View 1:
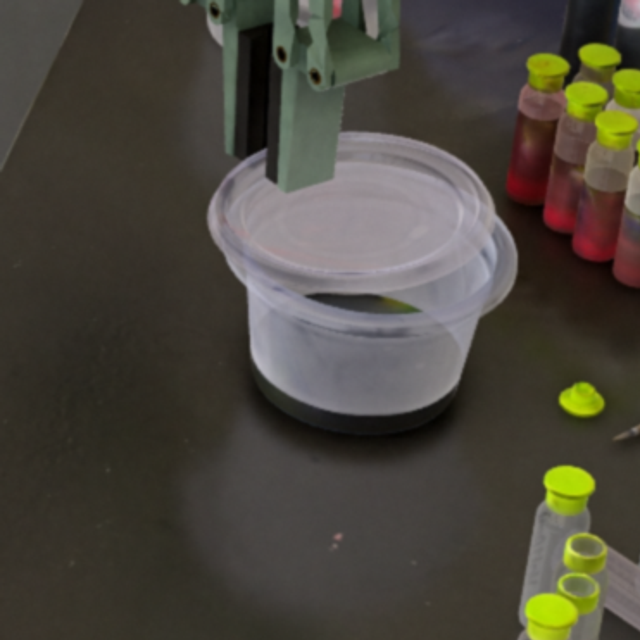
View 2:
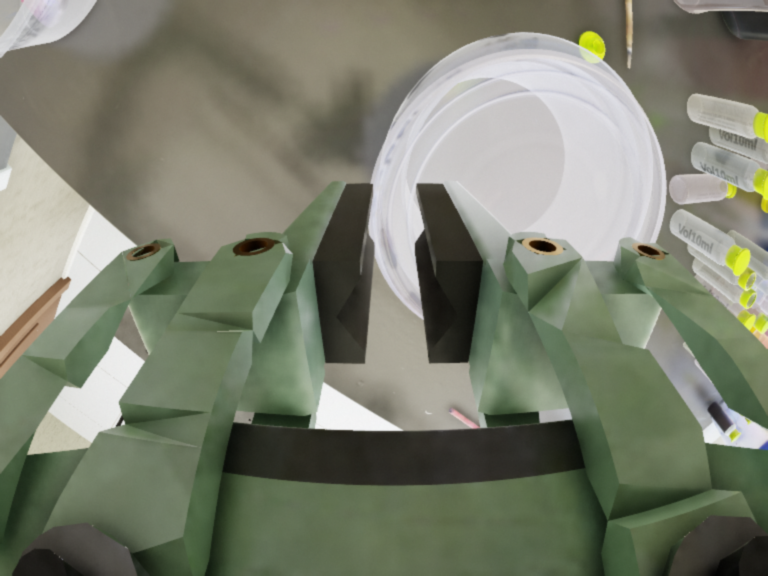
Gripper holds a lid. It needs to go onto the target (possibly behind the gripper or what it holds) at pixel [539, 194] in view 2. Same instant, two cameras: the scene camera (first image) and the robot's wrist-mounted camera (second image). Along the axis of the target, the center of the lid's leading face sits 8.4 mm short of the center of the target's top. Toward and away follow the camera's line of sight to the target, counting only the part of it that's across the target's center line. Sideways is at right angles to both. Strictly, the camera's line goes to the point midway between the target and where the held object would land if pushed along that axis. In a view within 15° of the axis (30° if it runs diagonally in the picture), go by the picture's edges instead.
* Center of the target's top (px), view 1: (371, 241)
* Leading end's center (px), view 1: (352, 217)
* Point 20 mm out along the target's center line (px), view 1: (377, 193)
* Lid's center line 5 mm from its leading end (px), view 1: (351, 205)
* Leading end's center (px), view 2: (533, 218)
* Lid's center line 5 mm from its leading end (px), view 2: (538, 225)
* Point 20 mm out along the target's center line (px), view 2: (570, 214)
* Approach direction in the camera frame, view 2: [-0.08, -0.50, 0.86]
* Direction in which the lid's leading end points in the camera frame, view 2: [0.00, -0.58, 0.82]
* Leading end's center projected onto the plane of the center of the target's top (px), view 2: (522, 209)
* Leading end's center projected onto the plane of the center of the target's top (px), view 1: (349, 237)

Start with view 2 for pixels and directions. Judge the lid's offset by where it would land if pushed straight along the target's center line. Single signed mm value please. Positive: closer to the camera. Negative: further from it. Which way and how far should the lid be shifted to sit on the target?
-2

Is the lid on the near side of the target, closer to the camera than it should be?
Yes

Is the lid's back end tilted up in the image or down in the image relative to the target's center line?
Down

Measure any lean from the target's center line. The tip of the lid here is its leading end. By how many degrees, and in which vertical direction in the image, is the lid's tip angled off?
6° up

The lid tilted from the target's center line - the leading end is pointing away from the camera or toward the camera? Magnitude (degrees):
Away, 1°

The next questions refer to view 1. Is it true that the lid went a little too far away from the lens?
Yes

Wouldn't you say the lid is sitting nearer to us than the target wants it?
No
